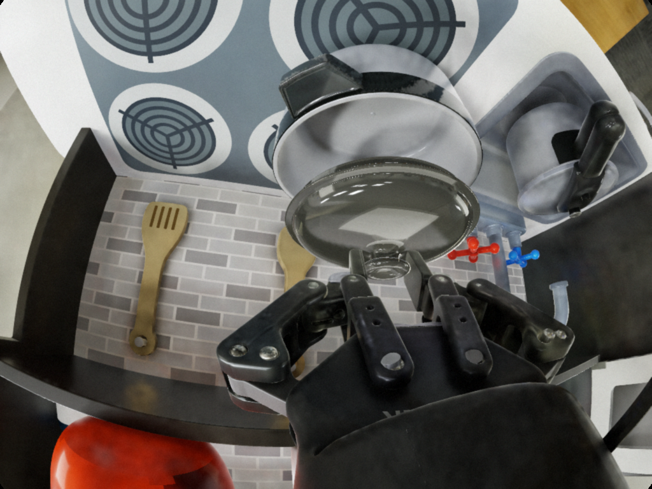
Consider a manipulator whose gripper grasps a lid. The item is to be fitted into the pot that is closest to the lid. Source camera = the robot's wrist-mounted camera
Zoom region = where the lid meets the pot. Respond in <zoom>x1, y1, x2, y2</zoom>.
<zoom>210, 0, 560, 350</zoom>
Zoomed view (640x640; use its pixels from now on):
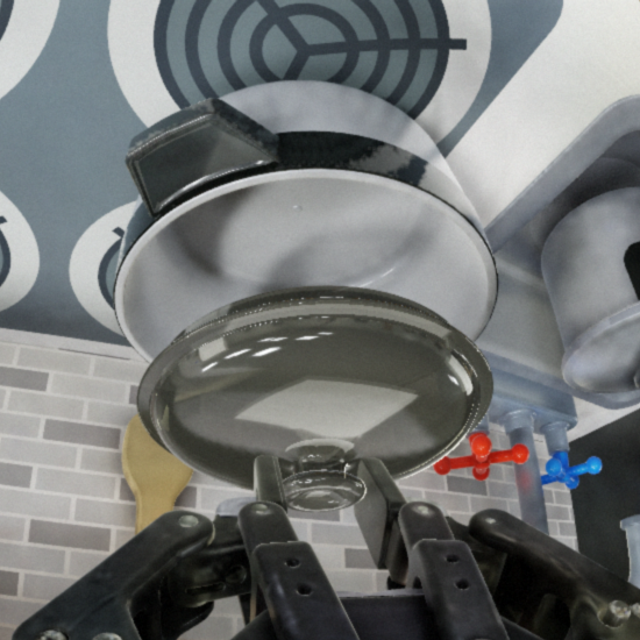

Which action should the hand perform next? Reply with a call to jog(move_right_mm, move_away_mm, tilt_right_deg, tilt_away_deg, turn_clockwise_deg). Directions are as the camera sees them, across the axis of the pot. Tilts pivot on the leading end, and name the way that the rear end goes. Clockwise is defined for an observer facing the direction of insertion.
jog(-0.5, -25.1, -1, 4, 0)
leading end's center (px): (314, 394)
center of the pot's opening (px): (308, 322)
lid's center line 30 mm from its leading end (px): (319, 473)
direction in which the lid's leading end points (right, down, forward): [0.04, -0.90, 0.43]
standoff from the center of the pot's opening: 13.4 mm
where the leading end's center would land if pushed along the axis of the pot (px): (312, 361)
